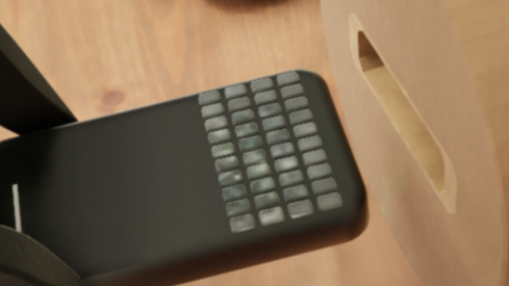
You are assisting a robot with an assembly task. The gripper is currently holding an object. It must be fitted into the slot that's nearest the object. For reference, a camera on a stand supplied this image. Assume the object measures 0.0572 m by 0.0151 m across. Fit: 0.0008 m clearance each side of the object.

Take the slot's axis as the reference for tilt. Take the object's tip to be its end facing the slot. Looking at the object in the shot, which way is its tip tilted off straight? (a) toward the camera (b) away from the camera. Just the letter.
a

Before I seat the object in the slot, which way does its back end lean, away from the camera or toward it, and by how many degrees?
Away from the camera, by 7.1 degrees.

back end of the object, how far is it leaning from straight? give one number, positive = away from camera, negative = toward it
+7.1°

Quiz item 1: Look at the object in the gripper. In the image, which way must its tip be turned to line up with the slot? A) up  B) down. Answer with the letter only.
A

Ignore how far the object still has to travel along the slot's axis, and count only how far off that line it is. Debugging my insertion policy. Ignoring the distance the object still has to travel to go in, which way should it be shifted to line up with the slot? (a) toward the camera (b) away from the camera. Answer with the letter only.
b

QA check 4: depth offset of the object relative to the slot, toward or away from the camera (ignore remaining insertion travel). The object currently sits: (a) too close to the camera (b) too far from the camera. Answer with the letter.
a

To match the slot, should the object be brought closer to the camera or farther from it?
Farther

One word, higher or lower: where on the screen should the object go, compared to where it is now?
higher

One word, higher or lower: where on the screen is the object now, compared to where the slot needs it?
lower
